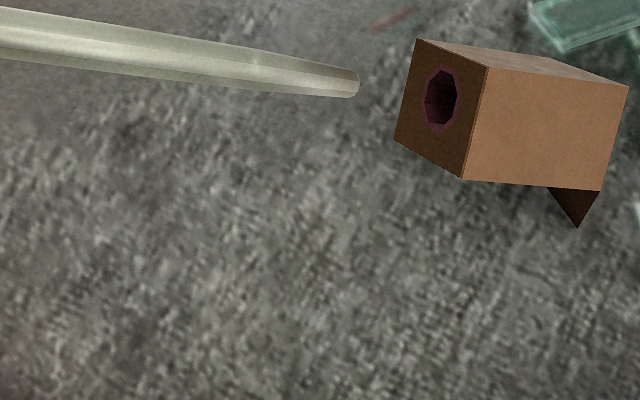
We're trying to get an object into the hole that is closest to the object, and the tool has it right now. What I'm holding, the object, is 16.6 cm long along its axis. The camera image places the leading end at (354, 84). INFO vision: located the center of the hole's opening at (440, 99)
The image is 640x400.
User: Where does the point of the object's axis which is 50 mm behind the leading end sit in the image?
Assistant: (170, 56)
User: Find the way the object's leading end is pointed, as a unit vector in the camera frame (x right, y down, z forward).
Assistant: [0.88, 0.08, 0.47]
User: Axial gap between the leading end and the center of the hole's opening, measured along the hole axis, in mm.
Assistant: 28.1 mm
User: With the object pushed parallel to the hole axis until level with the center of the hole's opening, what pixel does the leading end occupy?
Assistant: (446, 95)
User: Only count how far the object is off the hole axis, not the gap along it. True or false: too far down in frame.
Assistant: False
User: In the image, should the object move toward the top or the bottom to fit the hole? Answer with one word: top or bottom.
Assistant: bottom
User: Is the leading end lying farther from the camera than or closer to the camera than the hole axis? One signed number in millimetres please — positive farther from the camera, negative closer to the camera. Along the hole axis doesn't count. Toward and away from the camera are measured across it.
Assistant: -2.5
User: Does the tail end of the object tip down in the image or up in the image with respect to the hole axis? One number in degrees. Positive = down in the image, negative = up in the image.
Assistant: -1
